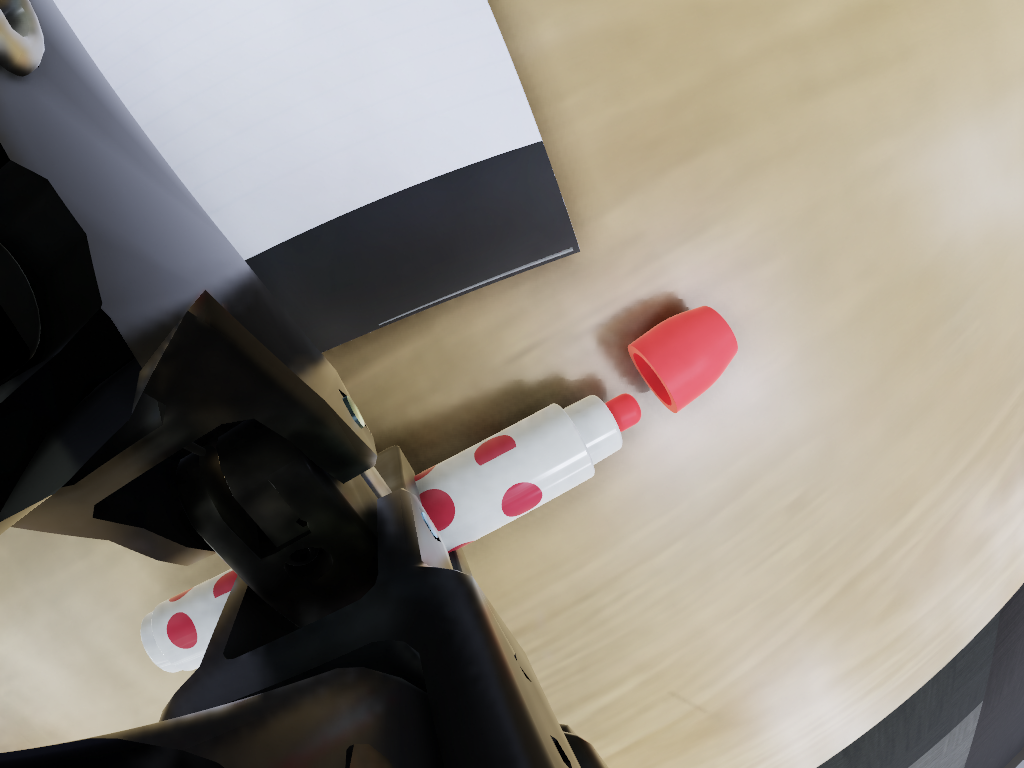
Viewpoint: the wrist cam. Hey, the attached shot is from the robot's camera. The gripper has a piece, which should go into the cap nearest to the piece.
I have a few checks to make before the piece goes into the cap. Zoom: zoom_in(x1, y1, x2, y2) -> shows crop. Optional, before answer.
zoom_in(410, 250, 720, 560)
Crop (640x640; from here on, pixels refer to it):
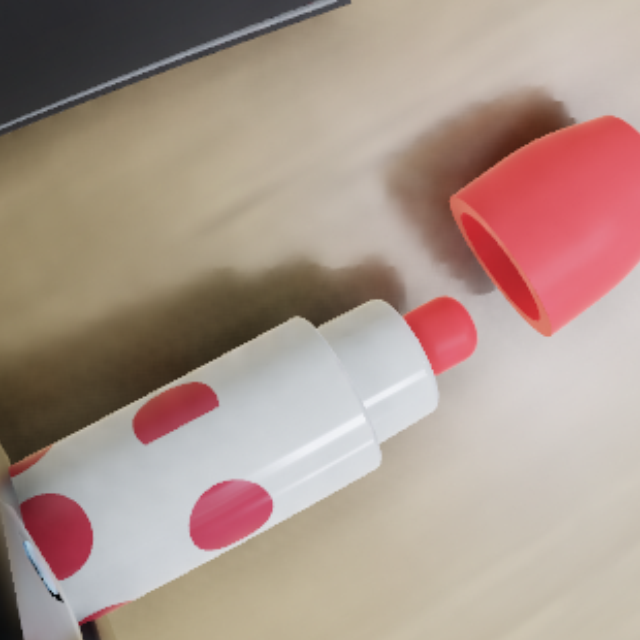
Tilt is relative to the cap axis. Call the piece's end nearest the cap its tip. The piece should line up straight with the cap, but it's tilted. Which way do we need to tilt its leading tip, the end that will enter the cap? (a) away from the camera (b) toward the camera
b
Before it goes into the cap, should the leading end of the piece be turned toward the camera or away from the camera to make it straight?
toward
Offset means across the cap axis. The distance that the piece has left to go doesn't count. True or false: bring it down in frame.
False
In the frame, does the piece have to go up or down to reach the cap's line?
It has to go up in the frame.
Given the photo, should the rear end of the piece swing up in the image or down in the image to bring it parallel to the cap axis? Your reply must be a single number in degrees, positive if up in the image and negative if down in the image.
-6.0
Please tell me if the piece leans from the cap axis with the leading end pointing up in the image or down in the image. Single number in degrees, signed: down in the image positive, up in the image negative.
6.0
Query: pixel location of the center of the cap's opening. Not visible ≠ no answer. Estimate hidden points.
(500, 267)
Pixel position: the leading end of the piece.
(466, 319)
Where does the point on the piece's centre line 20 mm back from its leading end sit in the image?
(294, 415)
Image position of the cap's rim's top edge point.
(461, 213)
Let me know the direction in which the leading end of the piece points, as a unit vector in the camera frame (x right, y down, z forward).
[0.88, -0.46, 0.13]
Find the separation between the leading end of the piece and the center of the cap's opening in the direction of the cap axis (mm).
5.9
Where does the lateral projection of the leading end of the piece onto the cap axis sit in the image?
(453, 300)
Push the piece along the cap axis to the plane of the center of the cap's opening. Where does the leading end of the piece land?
(512, 286)
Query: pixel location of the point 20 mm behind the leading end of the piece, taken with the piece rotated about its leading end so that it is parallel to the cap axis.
(304, 434)
